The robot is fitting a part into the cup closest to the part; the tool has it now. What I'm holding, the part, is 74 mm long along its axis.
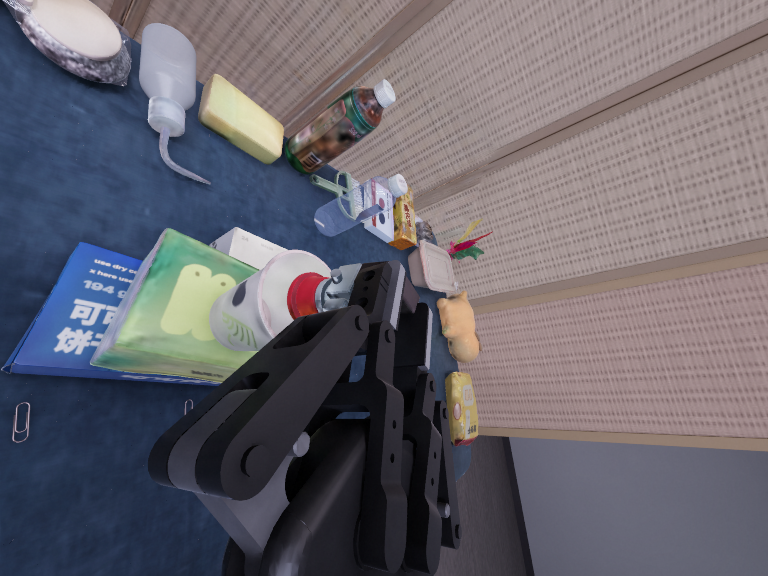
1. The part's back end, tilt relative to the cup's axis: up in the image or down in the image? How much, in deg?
Down, 9°
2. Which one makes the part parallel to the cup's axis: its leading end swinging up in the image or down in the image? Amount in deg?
Down, 9°
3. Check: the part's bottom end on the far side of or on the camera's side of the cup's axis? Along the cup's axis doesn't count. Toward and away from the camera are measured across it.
Camera's side
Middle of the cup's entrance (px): [307, 300]
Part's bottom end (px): [308, 300]
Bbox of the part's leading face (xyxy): [285, 273, 328, 328]
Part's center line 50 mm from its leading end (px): [368, 296]
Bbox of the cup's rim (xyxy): [261, 253, 341, 350]
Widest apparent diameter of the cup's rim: 99 px
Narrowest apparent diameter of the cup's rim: 78 px
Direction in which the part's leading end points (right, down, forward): [-0.83, 0.07, 0.56]
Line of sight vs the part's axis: 41°
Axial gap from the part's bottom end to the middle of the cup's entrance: 7.4 mm
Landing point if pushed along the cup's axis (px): [301, 302]
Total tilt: 9°
